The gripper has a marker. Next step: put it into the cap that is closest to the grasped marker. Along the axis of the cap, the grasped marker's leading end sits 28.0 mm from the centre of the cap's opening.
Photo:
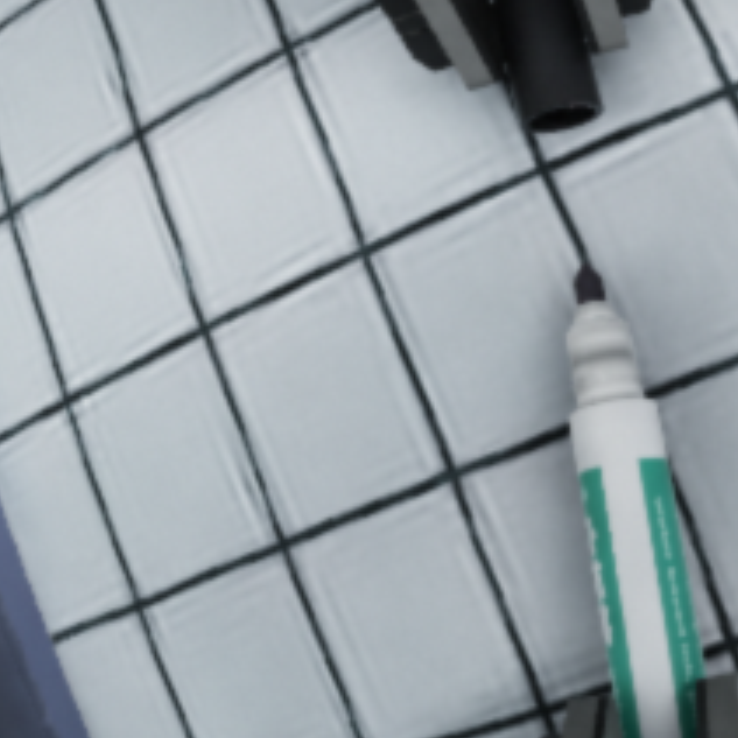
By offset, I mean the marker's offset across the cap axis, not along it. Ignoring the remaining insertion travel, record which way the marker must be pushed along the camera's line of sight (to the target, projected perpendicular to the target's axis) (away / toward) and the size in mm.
Away, 5.0 mm
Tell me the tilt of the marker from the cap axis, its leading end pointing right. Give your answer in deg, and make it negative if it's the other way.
1
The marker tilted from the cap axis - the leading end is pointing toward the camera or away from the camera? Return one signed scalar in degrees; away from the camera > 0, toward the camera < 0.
8
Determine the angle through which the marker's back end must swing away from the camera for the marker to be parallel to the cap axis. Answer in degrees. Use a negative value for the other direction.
8
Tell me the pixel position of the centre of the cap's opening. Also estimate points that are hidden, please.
[562, 118]
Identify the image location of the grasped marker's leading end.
[584, 263]
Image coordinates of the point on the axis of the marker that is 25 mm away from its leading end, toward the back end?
[611, 403]
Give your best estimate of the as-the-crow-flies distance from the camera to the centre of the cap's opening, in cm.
20.1 cm
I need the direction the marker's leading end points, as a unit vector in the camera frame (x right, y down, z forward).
[-0.16, -0.98, 0.13]
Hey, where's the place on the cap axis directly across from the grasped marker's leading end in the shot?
[596, 266]
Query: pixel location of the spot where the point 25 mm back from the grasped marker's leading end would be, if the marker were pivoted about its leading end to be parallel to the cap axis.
[615, 405]
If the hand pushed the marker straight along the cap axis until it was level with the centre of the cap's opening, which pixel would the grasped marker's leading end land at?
[549, 112]
